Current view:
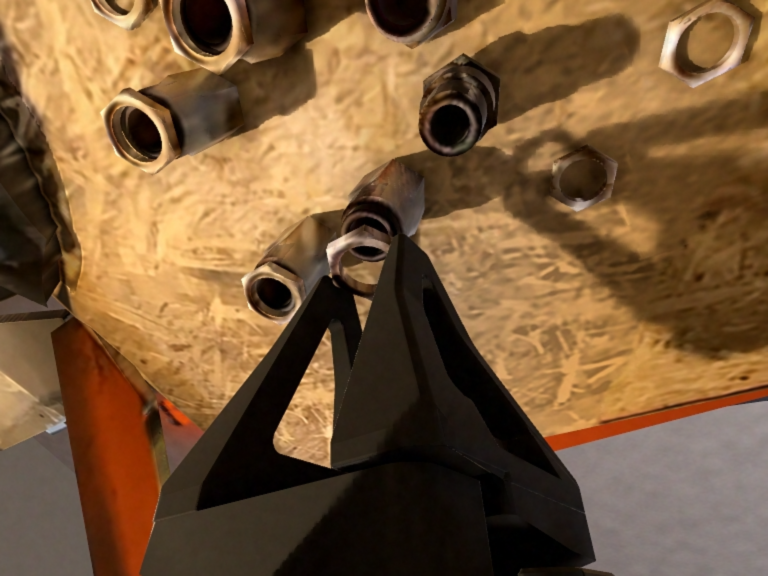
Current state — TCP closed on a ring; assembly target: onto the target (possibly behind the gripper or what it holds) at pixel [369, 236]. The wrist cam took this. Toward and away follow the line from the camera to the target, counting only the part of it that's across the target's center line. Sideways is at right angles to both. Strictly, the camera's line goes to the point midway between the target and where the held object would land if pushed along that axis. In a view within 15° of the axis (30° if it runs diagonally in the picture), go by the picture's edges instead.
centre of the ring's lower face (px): (369, 262)
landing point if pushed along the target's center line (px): (381, 239)

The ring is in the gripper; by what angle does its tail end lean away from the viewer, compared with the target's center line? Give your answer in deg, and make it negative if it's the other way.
5

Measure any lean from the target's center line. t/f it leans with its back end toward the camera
false

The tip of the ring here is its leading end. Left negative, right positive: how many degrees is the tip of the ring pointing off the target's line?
-10°

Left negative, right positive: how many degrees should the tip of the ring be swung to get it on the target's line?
10°
